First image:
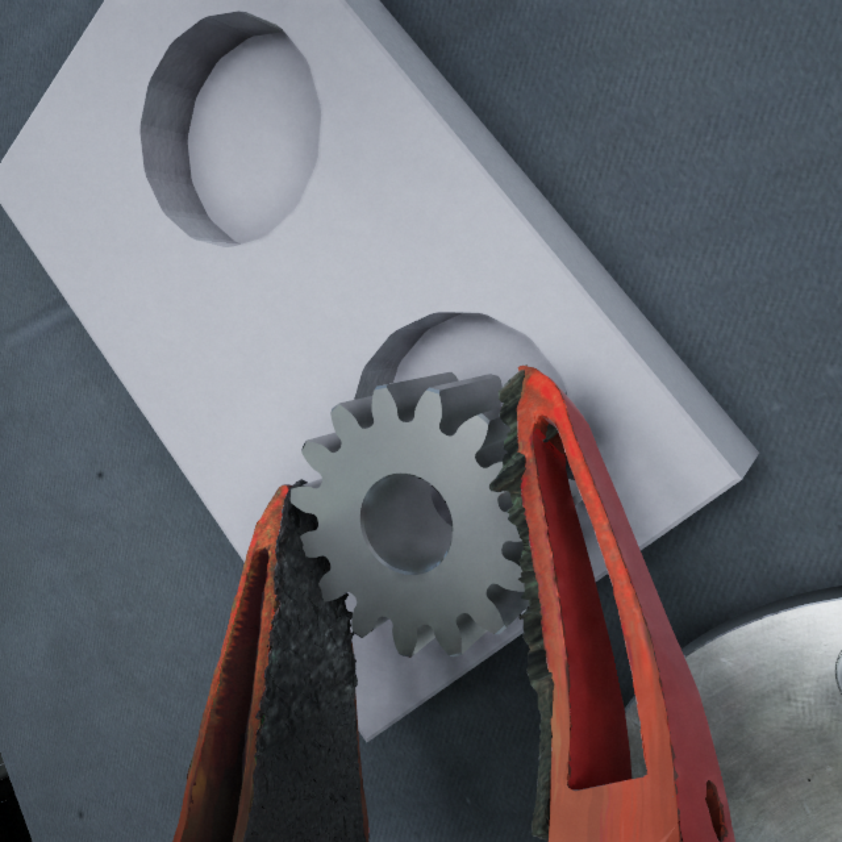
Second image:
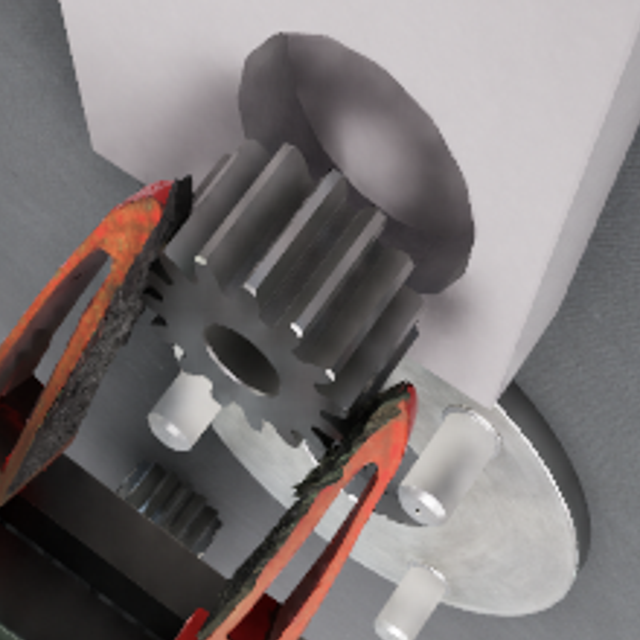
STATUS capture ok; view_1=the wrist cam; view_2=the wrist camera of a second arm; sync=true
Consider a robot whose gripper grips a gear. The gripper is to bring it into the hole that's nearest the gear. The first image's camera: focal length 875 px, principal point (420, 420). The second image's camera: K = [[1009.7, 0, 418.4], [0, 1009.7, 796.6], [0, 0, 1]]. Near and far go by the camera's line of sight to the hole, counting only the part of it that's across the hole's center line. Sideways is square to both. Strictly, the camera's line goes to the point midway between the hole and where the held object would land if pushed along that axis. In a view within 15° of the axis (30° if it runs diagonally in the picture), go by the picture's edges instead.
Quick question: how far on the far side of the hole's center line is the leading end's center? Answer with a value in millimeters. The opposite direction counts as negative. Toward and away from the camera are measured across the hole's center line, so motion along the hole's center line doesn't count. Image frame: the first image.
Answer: -2.1
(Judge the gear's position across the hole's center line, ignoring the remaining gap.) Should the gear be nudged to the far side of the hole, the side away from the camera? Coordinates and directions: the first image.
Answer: Yes
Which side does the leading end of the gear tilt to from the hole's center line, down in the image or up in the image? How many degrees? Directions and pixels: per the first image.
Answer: up, 1°
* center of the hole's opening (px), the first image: (456, 435)
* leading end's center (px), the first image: (469, 490)
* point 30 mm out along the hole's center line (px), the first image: (378, 461)
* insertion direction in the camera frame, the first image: [0.45, -0.12, 0.89]
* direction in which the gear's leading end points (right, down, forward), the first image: [0.44, -0.13, 0.89]
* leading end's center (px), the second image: (321, 254)
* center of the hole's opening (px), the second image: (355, 178)
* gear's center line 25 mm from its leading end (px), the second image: (242, 360)
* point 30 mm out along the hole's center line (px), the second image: (255, 309)
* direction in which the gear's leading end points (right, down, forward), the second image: [0.52, -0.83, 0.20]
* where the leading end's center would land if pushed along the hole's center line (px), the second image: (346, 220)
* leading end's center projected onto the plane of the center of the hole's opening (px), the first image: (487, 482)
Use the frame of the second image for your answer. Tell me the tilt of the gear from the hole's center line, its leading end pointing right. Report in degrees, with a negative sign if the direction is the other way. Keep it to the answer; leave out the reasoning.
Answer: 0
